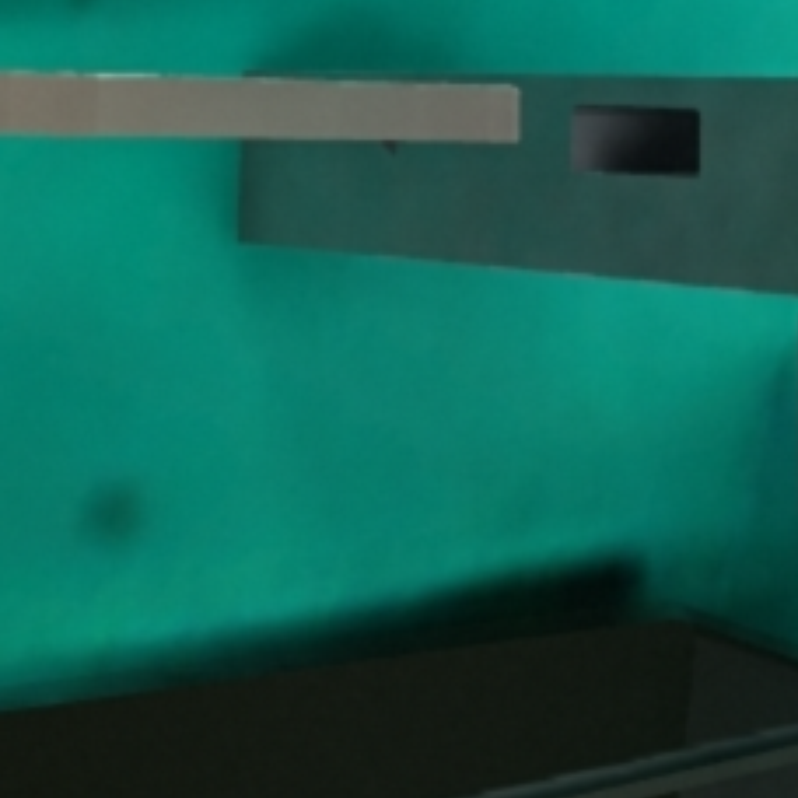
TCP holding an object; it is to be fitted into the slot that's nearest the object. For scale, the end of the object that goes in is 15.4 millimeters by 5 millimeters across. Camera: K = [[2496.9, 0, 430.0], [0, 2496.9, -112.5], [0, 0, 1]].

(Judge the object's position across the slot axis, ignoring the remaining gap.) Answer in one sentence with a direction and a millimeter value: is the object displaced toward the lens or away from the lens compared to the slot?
It is displaced 2.6 mm toward the lens.

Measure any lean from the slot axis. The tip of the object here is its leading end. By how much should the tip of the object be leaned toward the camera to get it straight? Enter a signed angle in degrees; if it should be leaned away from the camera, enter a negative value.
-14.3°

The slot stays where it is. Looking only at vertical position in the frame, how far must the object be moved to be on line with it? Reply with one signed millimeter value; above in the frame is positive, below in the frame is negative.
-2.3 mm
